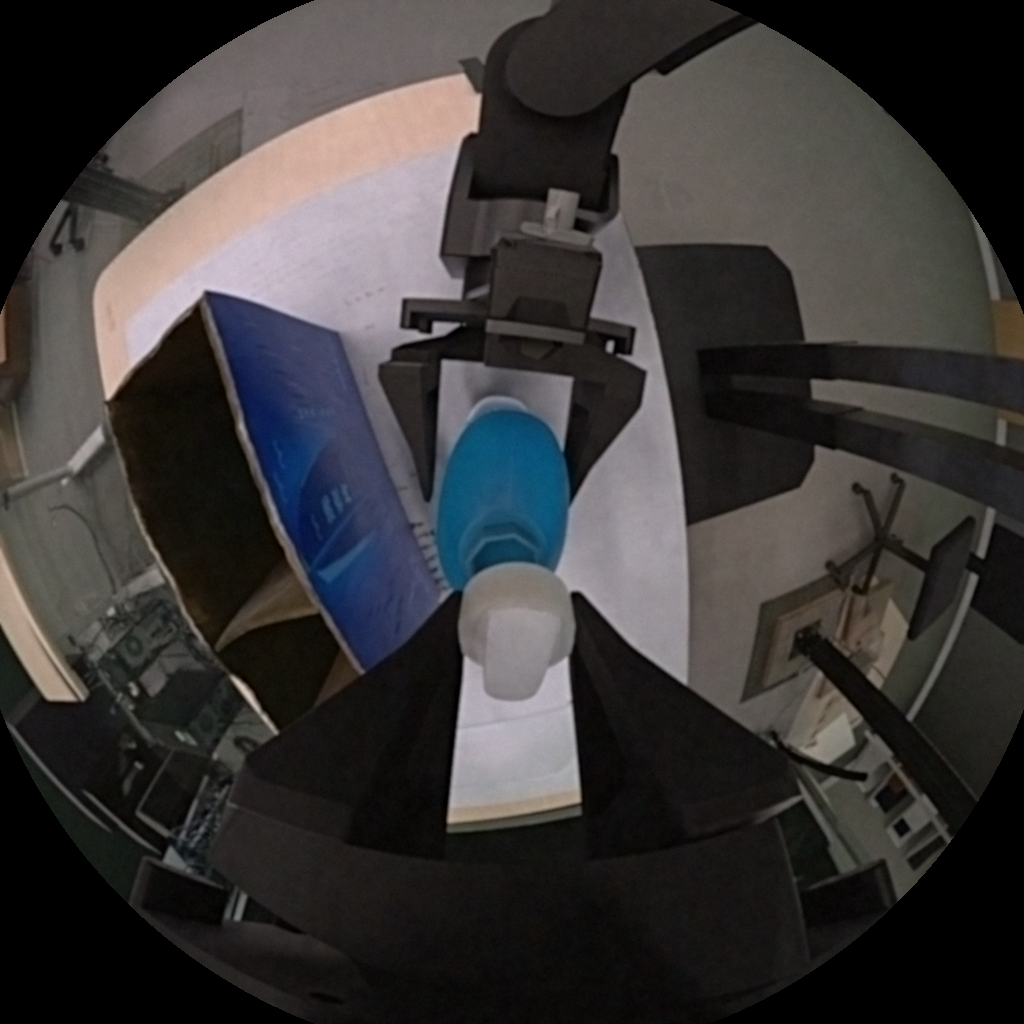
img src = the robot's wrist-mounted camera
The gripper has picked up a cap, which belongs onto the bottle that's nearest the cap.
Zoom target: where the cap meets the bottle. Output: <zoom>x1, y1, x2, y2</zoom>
<zoom>410, 480, 630, 700</zoom>
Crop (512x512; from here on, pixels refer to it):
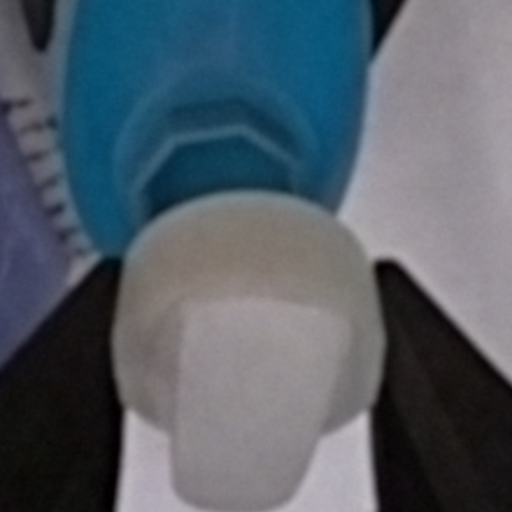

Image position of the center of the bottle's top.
[221, 209]

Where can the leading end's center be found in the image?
[247, 288]

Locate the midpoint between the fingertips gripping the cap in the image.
[248, 294]

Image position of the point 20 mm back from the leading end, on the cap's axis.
[248, 415]

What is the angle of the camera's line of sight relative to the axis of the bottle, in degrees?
28°

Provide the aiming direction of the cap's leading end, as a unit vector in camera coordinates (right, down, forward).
[0.01, -0.52, 0.86]

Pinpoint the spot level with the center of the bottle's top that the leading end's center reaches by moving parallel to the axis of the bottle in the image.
[239, 225]

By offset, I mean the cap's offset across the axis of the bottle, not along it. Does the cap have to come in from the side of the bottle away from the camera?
Yes

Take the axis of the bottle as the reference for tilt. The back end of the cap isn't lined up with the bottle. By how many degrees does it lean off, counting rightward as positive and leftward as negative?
-5°

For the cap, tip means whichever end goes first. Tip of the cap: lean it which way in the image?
Left

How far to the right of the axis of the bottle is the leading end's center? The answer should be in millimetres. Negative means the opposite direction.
2.3

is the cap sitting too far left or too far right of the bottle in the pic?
too far right

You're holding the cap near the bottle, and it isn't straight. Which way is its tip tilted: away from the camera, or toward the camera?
toward

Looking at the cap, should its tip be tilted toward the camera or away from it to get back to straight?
away

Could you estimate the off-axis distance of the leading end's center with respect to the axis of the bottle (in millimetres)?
3.7 mm
